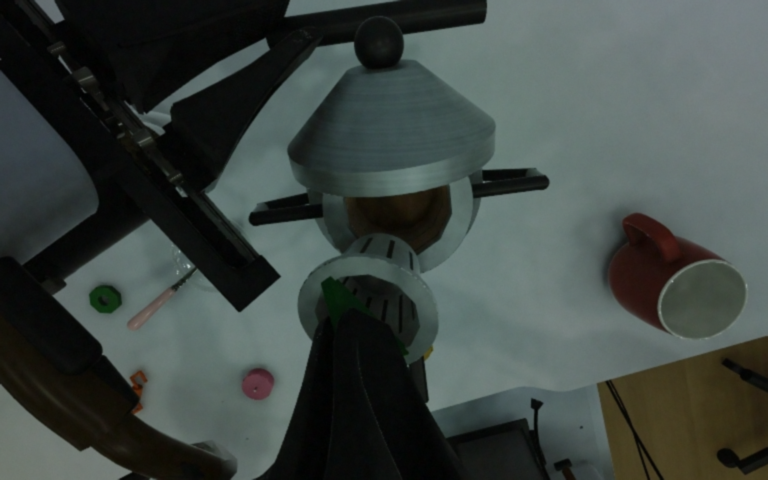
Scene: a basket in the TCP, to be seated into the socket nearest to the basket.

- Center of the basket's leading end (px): (381, 265)
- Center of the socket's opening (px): (397, 206)
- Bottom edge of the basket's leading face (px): (383, 296)
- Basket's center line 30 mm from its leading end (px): (369, 307)
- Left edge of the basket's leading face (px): (344, 262)
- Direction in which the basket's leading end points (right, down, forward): [0.15, -0.48, 0.86]
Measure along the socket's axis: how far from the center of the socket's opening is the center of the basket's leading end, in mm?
Can't tell exactly from nearly end-on: roughly 0 to 13 mm. A side view would help.
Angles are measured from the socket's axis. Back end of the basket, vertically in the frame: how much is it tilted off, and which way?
14°, down
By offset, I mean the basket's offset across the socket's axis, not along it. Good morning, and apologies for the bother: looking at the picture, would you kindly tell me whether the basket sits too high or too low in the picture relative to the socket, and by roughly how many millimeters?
Too low, by 26.6 mm
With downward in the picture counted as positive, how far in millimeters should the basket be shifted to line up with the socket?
-26.6 mm
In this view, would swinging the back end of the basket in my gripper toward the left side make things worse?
Yes
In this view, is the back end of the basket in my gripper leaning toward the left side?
Yes
